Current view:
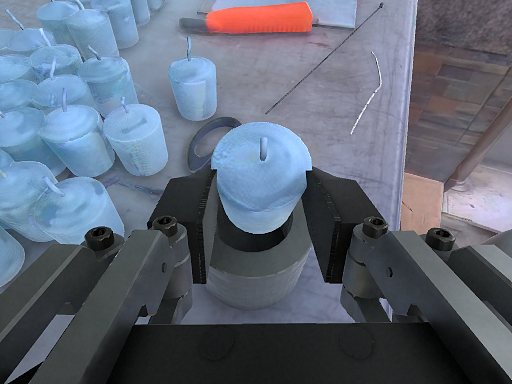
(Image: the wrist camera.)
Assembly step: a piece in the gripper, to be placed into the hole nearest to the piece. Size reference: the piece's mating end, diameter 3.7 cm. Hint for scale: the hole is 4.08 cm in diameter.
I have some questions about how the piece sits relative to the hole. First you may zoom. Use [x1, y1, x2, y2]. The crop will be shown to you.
[150, 0, 440, 290]
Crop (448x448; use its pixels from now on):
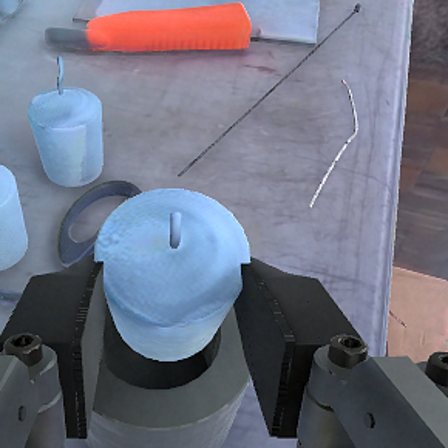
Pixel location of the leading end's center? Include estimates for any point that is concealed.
(166, 312)
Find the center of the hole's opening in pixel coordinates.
(157, 330)
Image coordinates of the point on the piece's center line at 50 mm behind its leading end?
(174, 230)
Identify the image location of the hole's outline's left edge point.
(93, 327)
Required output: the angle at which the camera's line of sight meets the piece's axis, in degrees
21°
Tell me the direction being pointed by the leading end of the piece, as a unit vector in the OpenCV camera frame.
[-0.03, 0.39, 0.92]
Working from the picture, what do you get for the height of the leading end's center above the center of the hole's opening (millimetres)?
4.1 mm
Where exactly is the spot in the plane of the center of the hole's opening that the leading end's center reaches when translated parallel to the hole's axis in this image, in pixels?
(166, 319)
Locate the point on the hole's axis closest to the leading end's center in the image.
(157, 324)
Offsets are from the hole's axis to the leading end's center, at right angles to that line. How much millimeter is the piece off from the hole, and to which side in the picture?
2.6 mm to the right
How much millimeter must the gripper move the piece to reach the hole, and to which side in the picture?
2.6 mm to the left
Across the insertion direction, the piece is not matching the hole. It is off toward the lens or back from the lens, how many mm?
Back from the lens, 4.6 mm.
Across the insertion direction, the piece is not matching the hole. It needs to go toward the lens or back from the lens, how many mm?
Toward the lens, 4.6 mm.
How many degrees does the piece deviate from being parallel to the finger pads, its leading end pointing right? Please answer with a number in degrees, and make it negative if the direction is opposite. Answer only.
0
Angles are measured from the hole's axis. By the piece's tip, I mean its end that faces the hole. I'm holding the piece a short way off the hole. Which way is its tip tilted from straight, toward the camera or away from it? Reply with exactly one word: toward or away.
away
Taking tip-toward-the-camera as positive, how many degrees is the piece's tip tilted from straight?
-12 degrees
